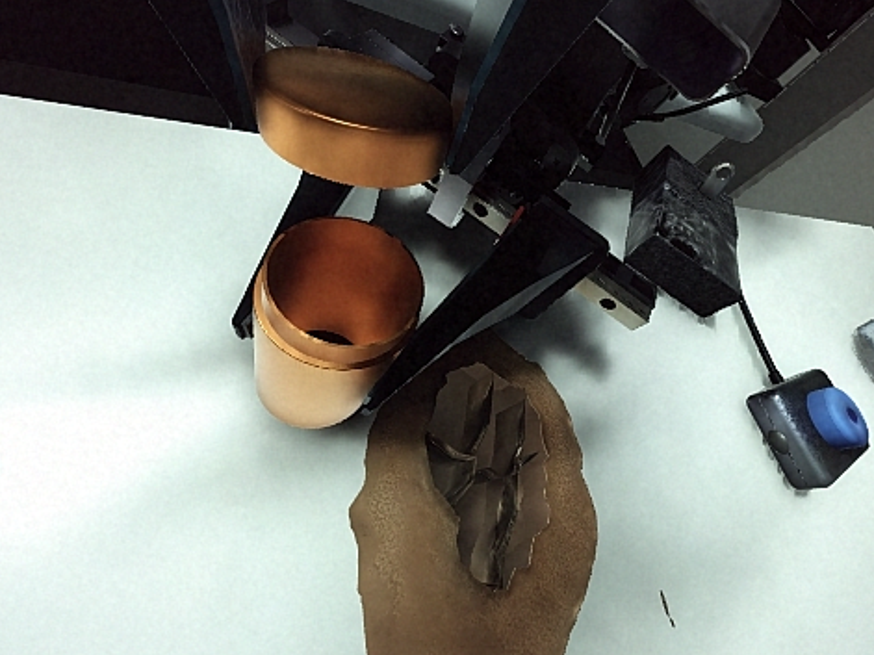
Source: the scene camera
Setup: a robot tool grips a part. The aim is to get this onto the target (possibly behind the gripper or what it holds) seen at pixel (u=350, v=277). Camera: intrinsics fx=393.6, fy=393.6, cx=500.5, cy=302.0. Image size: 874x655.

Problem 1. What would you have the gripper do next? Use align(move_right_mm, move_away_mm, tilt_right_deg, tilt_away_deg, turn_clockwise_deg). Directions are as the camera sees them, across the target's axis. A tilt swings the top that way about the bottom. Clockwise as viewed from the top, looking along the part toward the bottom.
align(5.5, -21.4, 9, -13, 0)
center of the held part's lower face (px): (359, 139)
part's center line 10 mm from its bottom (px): (362, 85)
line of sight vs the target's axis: 32°
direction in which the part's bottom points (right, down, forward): [-0.31, 0.67, 0.67]
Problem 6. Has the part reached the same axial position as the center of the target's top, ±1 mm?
no
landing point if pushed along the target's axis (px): (346, 192)
